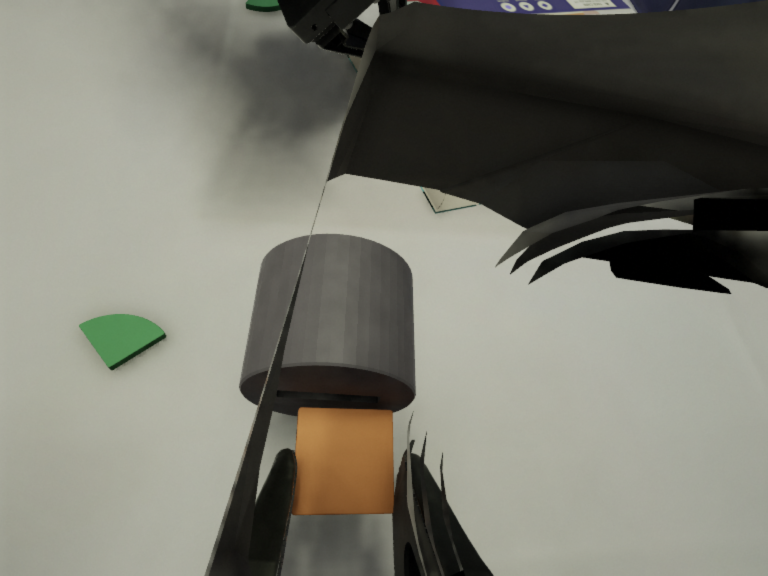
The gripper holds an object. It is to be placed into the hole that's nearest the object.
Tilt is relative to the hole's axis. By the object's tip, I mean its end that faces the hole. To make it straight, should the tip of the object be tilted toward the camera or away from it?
The tip should be tilted 6° away from the camera.
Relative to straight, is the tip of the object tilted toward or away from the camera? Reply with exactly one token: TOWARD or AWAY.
TOWARD
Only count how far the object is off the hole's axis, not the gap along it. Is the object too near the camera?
No
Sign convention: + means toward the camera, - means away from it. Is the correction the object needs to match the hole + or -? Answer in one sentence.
The correction is +.
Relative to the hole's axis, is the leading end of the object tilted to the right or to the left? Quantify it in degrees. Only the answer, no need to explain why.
2° left
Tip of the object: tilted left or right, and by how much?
Left by 2°
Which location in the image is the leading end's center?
[345, 409]
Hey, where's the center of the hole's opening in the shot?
[328, 396]
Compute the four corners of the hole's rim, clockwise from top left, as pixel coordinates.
[276, 390], [381, 396], [377, 403], [276, 397]
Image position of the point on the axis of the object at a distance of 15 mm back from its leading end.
[344, 468]
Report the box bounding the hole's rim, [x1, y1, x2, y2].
[276, 390, 381, 403]
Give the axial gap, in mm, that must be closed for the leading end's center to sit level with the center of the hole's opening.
1.8 mm
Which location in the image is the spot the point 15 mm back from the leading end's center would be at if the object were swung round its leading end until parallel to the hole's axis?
[342, 467]
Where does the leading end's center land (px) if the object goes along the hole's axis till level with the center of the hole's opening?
[346, 403]
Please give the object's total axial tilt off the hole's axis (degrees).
6
